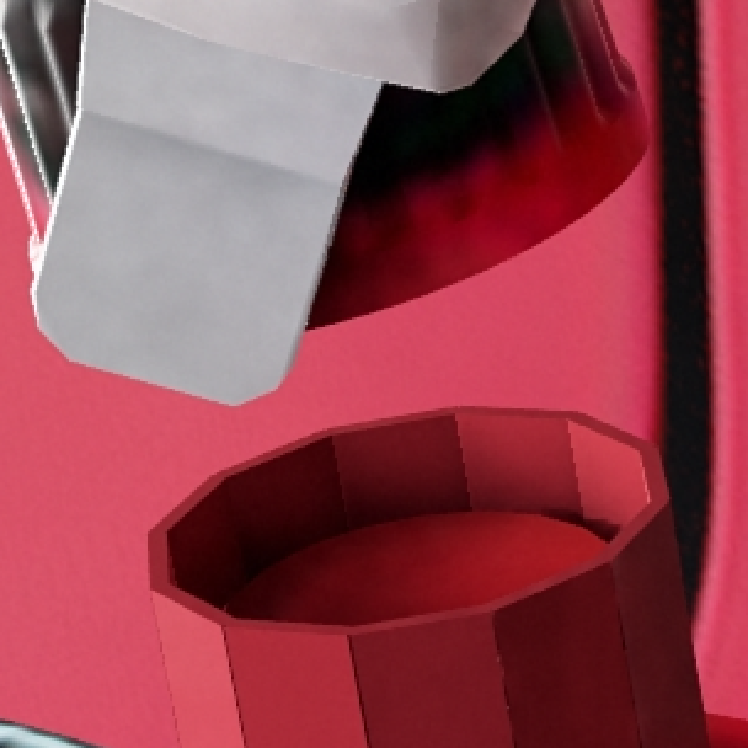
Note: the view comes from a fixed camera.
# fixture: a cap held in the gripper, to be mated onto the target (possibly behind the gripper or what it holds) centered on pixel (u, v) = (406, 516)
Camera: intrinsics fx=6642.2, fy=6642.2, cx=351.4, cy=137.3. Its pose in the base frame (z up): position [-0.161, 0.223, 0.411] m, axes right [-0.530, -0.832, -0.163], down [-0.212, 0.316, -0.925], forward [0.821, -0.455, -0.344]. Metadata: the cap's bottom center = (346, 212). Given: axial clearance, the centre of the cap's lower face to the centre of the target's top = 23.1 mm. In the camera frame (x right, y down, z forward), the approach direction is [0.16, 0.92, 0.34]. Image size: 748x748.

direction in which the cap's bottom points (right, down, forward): [0.28, 0.91, 0.30]
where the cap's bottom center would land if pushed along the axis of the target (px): (399, 508)
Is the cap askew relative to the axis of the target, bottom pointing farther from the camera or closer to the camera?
closer
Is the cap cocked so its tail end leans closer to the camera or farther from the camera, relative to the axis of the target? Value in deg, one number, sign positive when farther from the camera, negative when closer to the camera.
2
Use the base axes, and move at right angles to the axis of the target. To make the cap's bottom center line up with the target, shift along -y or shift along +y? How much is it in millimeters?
0 mm
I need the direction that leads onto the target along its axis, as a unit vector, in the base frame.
[0.00, 0.00, -1.00]
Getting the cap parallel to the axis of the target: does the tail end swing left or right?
right
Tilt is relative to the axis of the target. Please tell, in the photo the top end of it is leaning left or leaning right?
left
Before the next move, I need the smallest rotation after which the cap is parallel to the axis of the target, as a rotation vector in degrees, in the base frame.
[5, -5, 0]
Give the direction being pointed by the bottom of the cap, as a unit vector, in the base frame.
[-0.09, -0.09, -0.99]
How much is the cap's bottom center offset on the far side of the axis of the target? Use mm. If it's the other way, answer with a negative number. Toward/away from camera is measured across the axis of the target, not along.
2
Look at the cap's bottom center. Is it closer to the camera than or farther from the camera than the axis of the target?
farther
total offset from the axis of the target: 2 mm
